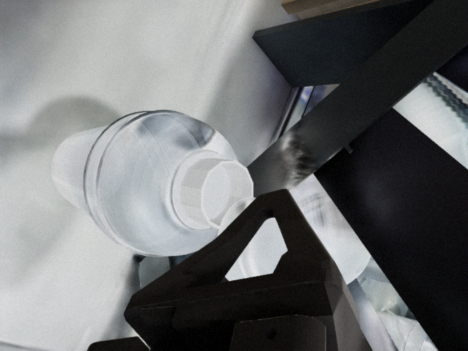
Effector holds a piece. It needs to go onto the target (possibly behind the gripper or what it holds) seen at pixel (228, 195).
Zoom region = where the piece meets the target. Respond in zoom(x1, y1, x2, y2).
zoom(110, 110, 330, 330)
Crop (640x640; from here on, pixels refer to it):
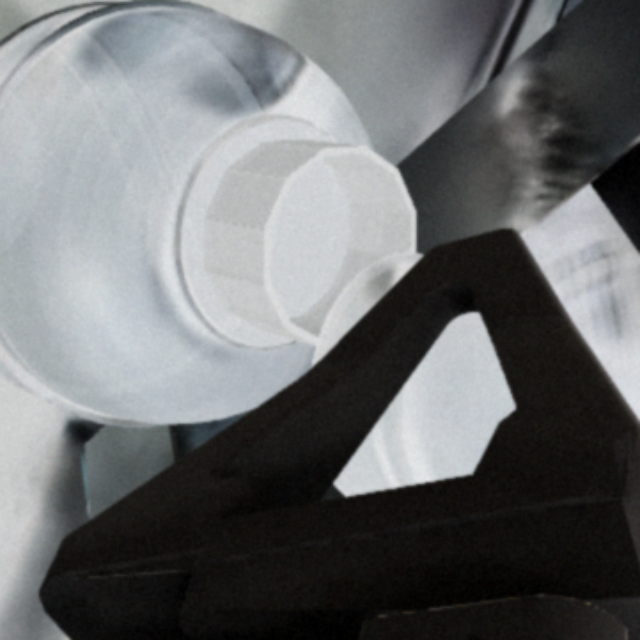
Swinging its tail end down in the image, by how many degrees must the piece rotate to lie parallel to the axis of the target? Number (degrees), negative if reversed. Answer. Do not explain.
5
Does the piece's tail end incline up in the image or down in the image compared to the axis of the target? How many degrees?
5 degrees up
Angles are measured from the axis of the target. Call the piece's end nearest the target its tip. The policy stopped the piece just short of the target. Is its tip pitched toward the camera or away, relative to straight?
Its tip is pitched toward the camera.
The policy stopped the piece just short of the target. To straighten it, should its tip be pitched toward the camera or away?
Its tip should be pitched away from the camera.
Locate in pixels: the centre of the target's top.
(344, 246)
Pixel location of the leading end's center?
(402, 379)
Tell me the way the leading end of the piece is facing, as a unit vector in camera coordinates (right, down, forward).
[-0.71, -0.03, 0.70]
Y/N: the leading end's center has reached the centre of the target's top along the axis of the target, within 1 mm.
no
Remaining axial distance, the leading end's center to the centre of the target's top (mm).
18 mm
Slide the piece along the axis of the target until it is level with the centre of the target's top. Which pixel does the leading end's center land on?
(334, 358)
